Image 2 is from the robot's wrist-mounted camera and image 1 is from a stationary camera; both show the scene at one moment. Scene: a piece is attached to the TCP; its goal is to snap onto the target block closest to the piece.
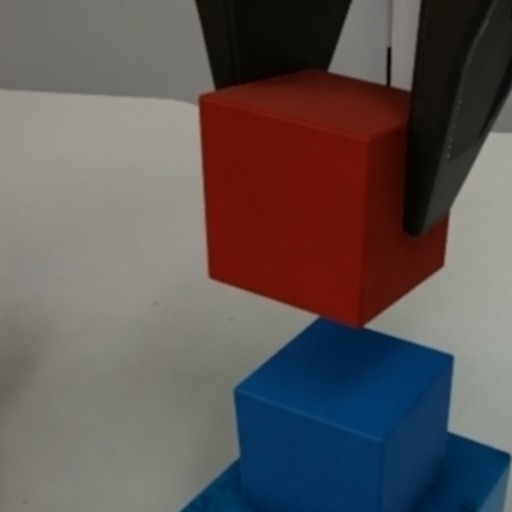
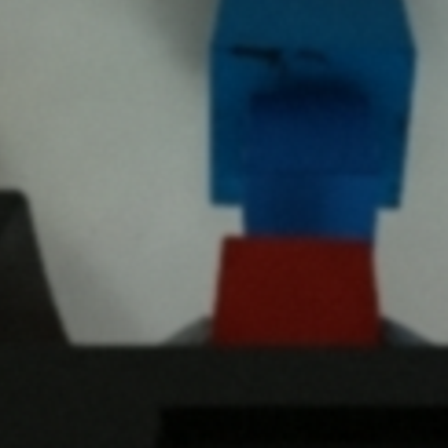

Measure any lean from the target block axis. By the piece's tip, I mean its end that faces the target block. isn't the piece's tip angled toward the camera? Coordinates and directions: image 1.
yes

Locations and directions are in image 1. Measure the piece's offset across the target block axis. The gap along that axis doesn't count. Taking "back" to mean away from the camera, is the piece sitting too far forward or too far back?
too far back

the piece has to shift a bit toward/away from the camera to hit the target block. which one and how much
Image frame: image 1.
toward, 2 mm

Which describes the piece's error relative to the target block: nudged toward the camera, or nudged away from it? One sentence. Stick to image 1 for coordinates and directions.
It's nudged away from the camera.

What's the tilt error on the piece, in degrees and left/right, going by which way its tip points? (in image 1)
2° left

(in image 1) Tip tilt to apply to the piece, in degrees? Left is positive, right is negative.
-2°

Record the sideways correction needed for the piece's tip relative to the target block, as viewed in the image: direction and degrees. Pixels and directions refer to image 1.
Right, 2°

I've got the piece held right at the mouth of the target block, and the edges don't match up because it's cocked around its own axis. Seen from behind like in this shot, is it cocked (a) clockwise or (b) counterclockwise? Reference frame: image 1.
a

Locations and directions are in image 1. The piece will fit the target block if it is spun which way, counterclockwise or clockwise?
counterclockwise

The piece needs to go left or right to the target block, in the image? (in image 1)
Right

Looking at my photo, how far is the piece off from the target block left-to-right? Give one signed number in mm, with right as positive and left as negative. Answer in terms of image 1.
-3 mm

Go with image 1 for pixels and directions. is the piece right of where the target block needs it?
no

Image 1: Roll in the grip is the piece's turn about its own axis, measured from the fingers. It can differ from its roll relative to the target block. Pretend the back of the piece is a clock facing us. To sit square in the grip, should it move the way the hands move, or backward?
It should move backward, 2°.
